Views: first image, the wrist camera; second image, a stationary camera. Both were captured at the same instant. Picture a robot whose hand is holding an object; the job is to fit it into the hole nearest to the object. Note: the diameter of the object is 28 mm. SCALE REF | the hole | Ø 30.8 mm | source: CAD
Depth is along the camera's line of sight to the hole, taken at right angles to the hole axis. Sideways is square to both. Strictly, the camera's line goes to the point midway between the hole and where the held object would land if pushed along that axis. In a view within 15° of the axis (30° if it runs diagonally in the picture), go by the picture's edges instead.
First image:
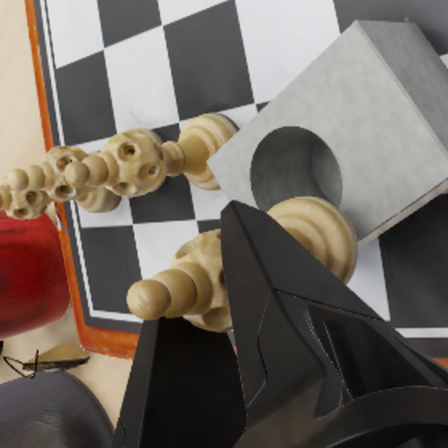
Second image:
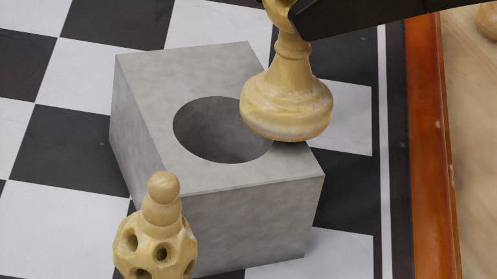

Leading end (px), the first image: [313, 247]
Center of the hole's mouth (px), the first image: [293, 182]
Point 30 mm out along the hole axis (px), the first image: [220, 203]
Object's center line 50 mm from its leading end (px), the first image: [196, 290]
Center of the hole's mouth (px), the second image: [223, 128]
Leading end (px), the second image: [284, 117]
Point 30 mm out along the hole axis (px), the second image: [237, 49]
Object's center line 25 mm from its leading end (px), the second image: [293, 45]
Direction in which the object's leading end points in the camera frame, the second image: [-0.08, 0.83, 0.56]
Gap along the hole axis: 3.7 mm
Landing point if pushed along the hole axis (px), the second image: [282, 127]
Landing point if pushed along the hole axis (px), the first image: [320, 243]
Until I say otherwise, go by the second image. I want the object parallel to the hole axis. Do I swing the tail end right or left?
Right
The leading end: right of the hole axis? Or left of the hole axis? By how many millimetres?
Right, 17.4 mm
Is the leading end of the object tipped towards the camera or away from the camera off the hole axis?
Towards
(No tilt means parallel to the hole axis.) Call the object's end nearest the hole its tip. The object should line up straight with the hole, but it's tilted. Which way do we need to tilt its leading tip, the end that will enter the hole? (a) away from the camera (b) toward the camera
a
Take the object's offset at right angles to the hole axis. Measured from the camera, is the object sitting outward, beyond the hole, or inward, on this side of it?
Outward
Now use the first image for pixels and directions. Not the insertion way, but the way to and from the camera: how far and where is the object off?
1.2 mm too close to the camera
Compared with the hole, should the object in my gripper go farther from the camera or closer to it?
It should go farther from the camera.
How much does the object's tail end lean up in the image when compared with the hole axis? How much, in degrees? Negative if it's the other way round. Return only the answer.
+2.4
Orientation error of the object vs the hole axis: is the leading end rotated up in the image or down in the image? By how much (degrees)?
Down, 2.4°
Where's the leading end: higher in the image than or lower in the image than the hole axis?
Lower
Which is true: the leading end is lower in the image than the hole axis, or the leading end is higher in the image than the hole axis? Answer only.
Lower
